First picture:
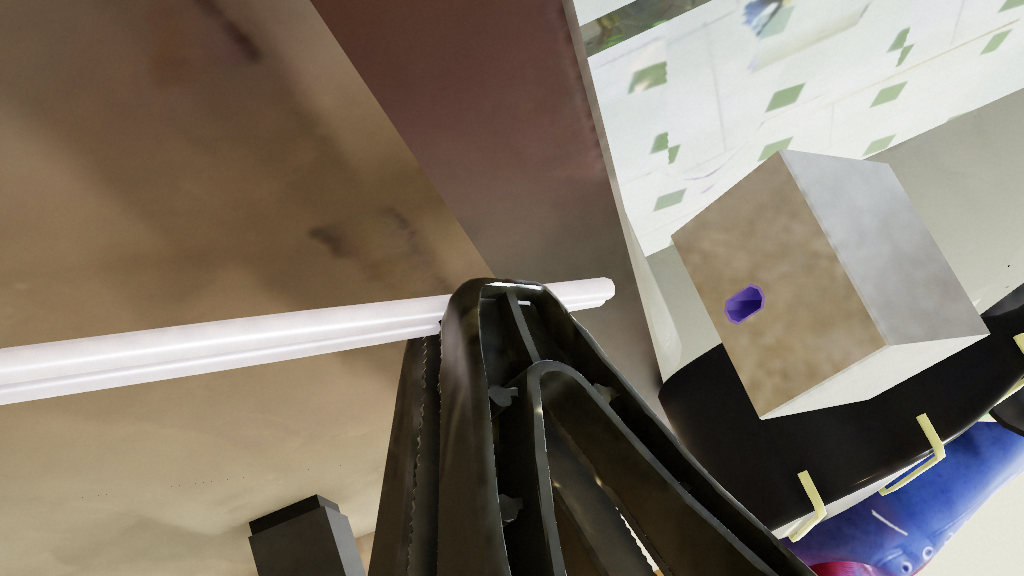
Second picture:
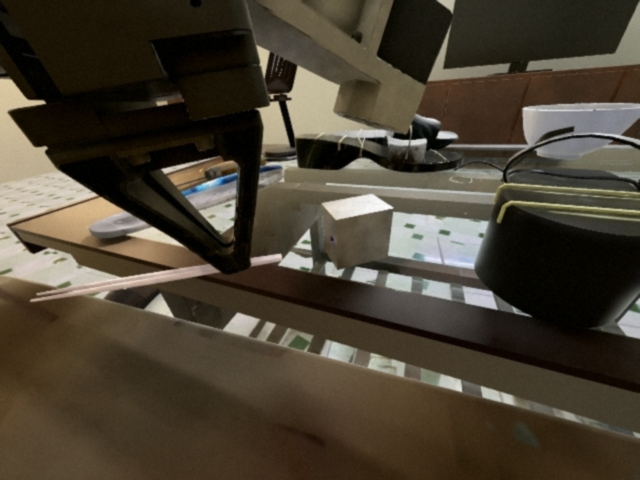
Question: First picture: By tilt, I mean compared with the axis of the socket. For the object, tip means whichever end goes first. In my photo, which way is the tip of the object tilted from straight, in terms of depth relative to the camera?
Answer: Away from the camera

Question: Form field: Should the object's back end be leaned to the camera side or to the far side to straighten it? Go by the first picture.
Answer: The back end should be leaned 2° to the far side.

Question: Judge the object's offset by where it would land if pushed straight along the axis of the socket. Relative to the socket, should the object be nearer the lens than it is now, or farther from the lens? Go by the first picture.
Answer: Nearer

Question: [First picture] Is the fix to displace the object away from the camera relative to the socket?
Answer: No

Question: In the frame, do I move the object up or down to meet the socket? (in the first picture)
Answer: down

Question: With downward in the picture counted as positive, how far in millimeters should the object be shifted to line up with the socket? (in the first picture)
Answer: +2.8 mm

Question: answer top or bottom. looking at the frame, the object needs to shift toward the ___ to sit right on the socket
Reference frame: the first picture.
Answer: bottom

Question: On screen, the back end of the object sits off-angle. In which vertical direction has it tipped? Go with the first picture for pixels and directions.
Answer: Down

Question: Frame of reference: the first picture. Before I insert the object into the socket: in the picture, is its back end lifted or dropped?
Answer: Dropped

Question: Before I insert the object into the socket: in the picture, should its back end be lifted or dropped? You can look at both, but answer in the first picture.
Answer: Lifted
